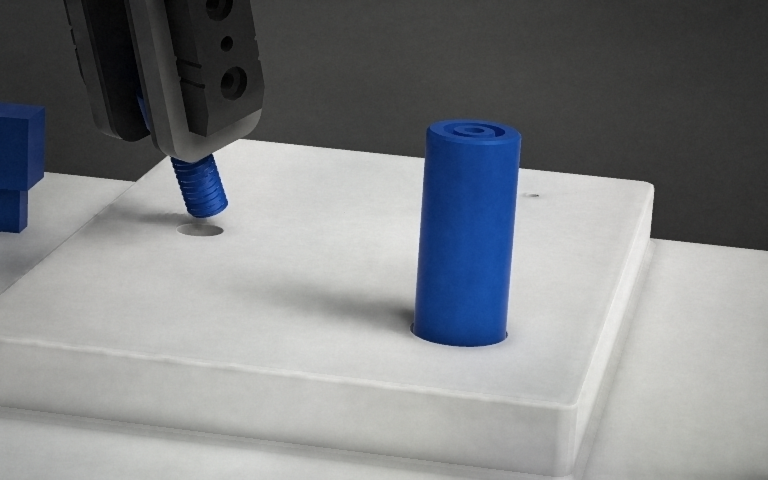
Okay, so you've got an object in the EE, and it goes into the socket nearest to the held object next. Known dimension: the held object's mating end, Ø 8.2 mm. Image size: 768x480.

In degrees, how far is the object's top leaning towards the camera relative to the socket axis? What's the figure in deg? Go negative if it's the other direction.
15
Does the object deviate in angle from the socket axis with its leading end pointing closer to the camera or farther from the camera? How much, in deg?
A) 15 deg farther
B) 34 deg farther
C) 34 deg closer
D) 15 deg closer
A
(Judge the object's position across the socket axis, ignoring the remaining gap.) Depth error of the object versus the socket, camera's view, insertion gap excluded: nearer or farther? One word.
farther
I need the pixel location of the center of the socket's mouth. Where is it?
(200, 229)
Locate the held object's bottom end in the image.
(207, 207)
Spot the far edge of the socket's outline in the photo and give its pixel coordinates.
(200, 222)
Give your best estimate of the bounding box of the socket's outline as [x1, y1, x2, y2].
[176, 223, 223, 235]
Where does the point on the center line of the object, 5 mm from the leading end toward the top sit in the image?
(201, 185)
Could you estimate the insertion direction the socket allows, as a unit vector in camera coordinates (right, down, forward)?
[-0.06, 0.96, 0.28]
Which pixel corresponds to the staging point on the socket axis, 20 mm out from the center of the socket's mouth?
(203, 129)
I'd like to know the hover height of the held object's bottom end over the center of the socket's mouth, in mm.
3.6 mm
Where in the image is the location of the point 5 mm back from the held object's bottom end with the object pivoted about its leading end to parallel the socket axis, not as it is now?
(208, 182)
